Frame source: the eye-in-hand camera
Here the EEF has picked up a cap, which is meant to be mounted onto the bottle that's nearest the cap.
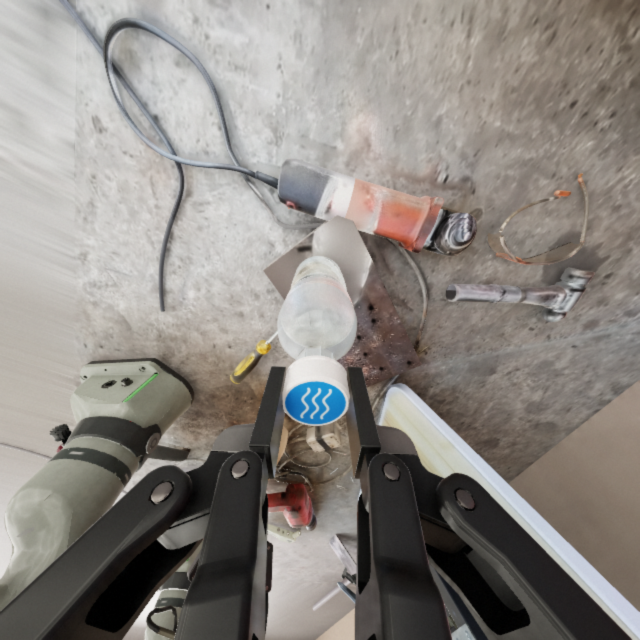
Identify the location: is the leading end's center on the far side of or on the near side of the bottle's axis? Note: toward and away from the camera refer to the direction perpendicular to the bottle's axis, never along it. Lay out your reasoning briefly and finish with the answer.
Leading end at (316, 381), bottle at (315, 370)
Gap along the axis ≈ 27.6 mm
Pushed straight on, it lands at (316, 349)
Its miss has a component of 21.6 px to the near side
Scale that way ≈ 1.28 px/mm
Offset = 21.6 / 1.28 = 16.9 mm
Answer: near side
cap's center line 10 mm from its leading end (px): (315, 397)
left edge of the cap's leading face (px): (284, 380)
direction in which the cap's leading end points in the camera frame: [0.00, -0.46, 0.89]
